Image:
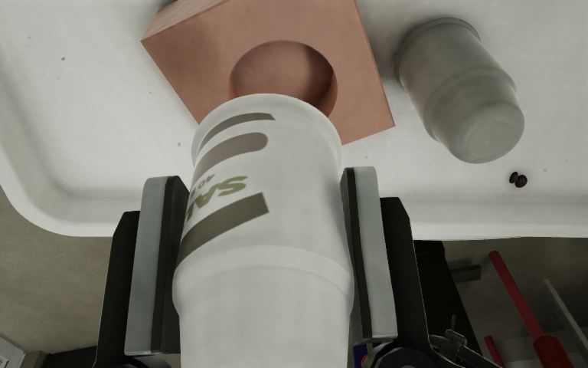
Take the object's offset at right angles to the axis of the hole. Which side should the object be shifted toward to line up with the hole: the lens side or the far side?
the far side
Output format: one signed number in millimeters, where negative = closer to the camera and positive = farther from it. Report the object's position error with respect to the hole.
-16.3
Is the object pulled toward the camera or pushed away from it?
pulled
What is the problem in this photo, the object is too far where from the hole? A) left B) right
A
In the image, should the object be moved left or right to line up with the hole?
Right
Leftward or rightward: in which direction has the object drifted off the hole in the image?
Leftward
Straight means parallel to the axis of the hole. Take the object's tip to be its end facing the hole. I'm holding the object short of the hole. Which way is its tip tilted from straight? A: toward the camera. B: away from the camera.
A
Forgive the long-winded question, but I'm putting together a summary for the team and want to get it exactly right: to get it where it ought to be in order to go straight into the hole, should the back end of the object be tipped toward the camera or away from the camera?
Toward
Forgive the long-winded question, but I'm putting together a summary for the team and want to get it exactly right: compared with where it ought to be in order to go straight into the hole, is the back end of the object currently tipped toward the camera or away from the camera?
Away
